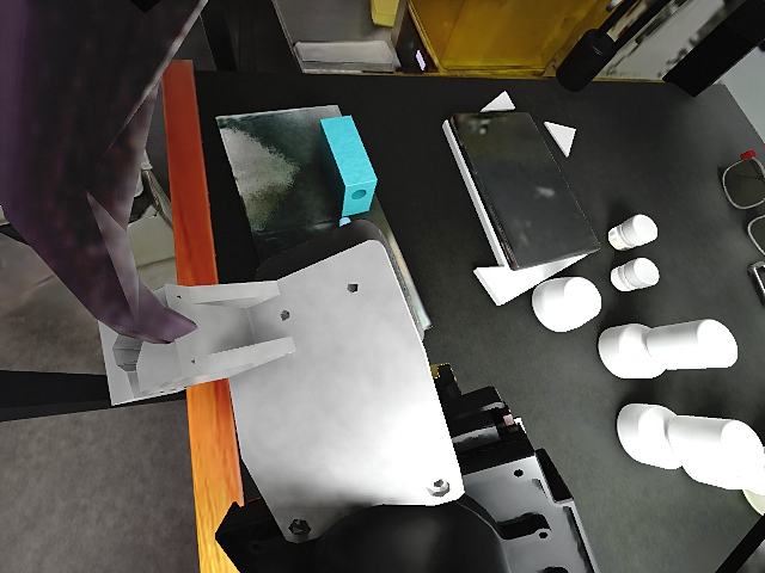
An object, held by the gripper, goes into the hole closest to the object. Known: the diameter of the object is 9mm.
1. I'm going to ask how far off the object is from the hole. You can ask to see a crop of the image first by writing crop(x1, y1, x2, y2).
crop(280, 140, 400, 260)
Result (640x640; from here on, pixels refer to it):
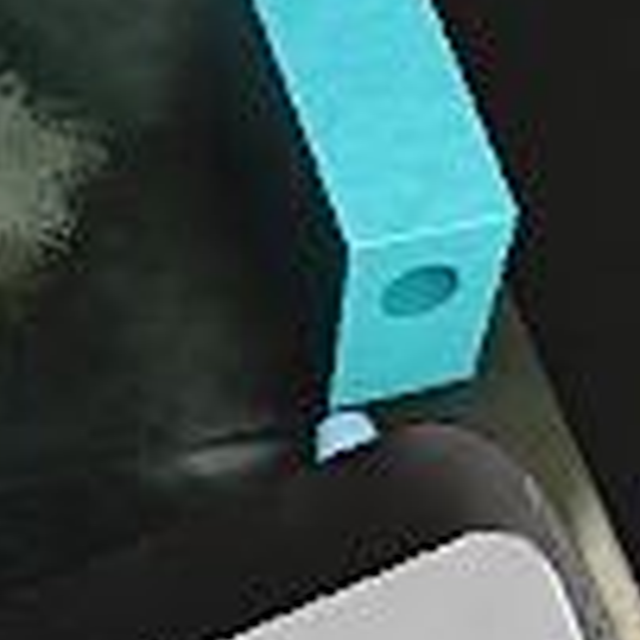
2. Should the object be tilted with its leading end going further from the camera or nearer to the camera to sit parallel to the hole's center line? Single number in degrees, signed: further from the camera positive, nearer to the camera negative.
2
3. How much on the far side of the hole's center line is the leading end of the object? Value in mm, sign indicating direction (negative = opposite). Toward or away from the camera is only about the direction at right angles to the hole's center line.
7.9
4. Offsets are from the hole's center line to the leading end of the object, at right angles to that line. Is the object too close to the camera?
No.
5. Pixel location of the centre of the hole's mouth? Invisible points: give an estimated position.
[419, 291]
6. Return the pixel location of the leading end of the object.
[340, 426]
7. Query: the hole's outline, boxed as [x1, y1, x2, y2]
[378, 264, 459, 317]
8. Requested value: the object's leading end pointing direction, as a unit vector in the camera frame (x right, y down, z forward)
[-0.35, -0.92, 0.19]
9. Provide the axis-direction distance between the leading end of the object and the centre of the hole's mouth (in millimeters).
9.2
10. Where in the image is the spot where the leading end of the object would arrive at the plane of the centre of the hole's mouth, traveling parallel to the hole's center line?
[317, 364]
